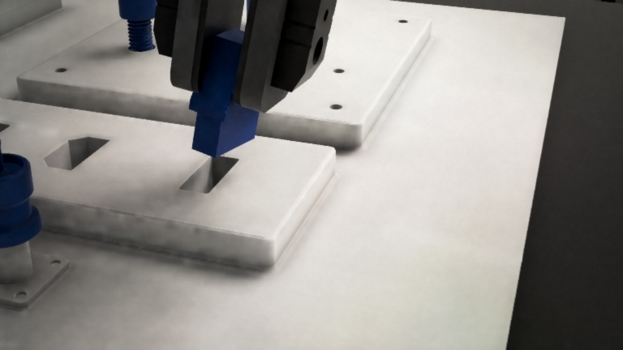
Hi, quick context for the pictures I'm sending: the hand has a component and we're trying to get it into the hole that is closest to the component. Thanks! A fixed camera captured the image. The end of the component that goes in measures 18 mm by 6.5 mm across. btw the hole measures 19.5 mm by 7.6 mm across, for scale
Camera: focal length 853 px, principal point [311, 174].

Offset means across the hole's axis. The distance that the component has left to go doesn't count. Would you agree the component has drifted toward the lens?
Yes

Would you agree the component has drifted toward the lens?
Yes

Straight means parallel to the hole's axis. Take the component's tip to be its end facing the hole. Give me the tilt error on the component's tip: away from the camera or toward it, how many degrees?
Toward the camera, 2°

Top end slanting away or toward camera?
away

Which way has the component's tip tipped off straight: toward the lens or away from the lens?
Toward the lens, by 2°.

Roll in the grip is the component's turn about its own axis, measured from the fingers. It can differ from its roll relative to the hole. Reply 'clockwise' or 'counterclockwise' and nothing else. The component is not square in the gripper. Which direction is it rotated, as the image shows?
clockwise

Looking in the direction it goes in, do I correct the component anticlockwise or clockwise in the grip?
anticlockwise

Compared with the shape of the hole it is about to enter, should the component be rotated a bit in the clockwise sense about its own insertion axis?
No

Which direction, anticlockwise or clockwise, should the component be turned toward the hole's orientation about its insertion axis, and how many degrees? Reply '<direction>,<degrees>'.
anticlockwise,9

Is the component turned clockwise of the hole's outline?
Yes.

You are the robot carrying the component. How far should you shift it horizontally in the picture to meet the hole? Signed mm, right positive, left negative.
-3.7 mm

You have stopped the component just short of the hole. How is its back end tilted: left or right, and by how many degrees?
Right, 10°

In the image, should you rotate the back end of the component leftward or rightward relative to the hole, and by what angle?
Leftward, 10°
